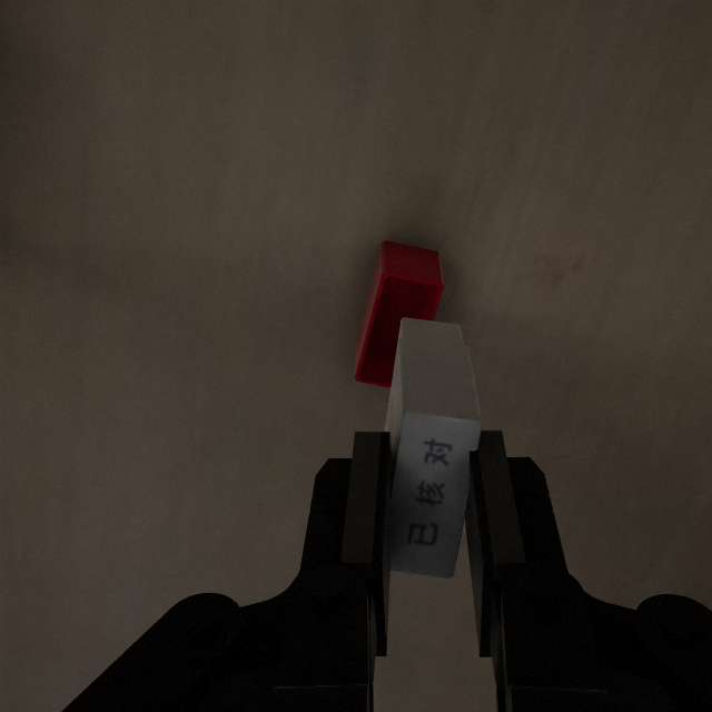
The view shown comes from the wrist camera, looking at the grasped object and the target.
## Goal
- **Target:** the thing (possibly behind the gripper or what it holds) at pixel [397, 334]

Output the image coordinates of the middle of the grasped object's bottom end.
(420, 384)

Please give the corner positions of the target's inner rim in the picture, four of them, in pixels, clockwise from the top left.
(385, 274), (440, 286), (409, 389), (357, 379)

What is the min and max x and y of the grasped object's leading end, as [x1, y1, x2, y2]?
[382, 316, 460, 449]

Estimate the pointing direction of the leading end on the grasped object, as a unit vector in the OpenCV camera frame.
[0.05, -0.31, 0.95]

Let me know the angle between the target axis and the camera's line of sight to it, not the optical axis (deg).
30°

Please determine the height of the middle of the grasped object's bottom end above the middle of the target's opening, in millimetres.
27.7 mm

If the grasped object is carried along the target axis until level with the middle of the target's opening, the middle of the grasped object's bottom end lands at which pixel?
(417, 331)

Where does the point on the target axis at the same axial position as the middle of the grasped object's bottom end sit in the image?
(399, 388)

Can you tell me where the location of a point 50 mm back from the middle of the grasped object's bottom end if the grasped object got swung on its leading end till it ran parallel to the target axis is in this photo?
(430, 518)

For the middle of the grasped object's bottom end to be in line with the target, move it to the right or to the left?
Left

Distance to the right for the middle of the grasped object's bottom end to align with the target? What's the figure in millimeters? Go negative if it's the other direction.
-5.5

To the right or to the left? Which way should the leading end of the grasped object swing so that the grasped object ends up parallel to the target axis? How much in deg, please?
0°

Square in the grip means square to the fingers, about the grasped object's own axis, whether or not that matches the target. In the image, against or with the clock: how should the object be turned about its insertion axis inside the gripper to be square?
against the clock

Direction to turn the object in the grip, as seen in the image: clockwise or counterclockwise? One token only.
counterclockwise

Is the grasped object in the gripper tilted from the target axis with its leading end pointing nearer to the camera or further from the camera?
Further

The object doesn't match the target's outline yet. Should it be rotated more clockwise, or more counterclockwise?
It should be rotated more clockwise.

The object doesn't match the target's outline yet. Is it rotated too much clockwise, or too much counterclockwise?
It's rotated too much counterclockwise.

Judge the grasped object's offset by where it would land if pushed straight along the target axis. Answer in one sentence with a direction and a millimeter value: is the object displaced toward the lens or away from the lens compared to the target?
It is displaced 0.7 mm toward the lens.
